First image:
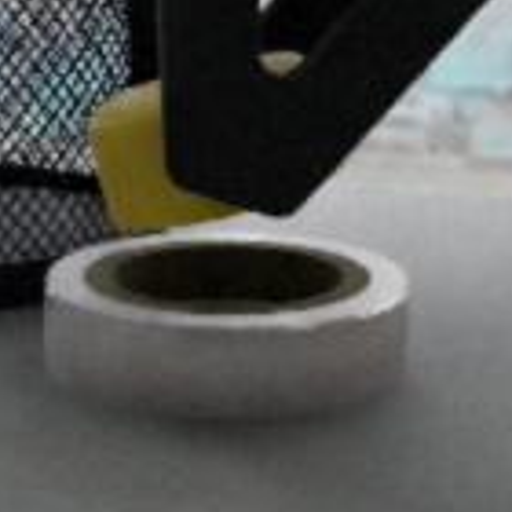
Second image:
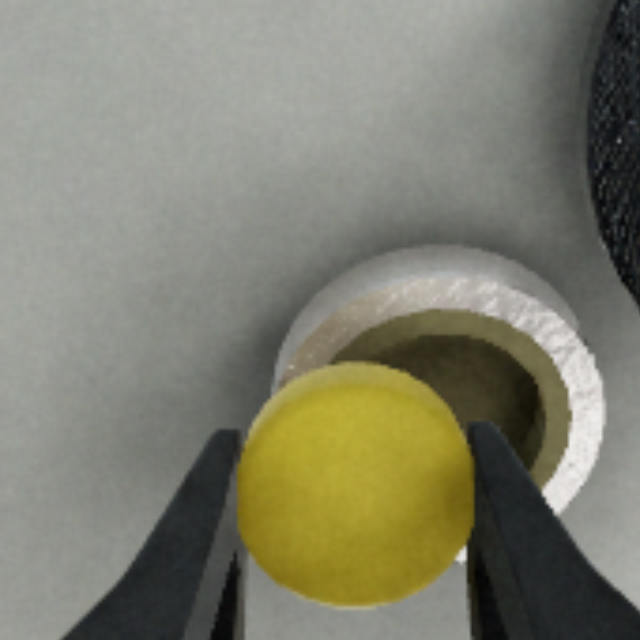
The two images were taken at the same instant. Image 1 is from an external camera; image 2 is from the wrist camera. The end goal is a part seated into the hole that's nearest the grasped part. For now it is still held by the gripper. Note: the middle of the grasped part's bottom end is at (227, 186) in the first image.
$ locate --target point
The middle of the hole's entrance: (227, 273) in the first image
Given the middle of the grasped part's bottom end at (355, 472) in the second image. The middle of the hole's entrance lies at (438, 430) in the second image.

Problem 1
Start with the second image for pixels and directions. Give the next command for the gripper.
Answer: Swing the part's tail end 15° further from the camera, pivoting on its leading end. Shift the part 11.4 mm to the right and 2.8 mm further from the camera. Then push it straight in.
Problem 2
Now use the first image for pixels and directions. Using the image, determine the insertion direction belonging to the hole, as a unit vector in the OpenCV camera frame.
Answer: [0.00, 0.98, 0.21]
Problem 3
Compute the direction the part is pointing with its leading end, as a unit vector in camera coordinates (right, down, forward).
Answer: [0.25, 0.94, 0.23]
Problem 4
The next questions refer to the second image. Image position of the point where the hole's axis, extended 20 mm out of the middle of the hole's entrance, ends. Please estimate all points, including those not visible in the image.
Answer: (449, 509)
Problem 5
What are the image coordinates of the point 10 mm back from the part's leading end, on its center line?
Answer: (355, 496)
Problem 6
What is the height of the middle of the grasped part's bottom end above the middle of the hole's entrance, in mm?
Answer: 13.8 mm
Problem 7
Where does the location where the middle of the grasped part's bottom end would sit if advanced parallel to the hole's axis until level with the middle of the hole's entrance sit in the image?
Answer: (355, 420)
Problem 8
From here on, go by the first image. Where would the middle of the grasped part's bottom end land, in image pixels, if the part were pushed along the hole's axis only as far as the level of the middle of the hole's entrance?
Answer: (226, 298)
